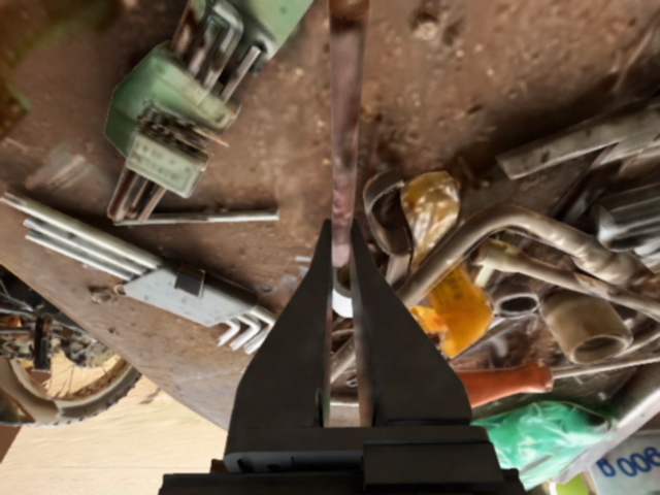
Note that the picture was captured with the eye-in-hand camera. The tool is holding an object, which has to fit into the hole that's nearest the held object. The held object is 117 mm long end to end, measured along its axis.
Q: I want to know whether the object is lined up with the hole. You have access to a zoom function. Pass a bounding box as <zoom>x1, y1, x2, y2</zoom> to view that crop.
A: <zoom>310, 210, 420, 320</zoom>
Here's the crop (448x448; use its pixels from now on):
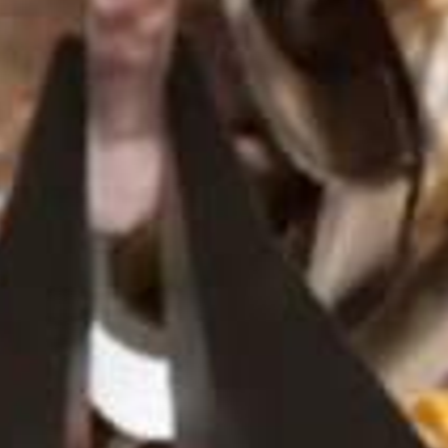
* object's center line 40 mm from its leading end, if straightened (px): (126, 61)
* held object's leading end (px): (120, 208)
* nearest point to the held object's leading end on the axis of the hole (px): (178, 252)

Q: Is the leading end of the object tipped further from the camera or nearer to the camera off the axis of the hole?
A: nearer

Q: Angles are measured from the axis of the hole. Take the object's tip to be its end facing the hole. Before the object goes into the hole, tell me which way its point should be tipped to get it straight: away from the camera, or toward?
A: Away
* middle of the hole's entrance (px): (176, 265)
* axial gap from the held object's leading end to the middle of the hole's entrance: 4.8 mm

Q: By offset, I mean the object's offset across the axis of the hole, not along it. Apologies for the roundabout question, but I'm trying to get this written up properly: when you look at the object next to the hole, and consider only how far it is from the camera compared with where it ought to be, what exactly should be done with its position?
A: Move it closer to the camera

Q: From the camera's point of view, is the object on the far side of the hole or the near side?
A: The far side
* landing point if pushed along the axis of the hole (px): (120, 222)
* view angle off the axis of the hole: 17°
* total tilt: 4°
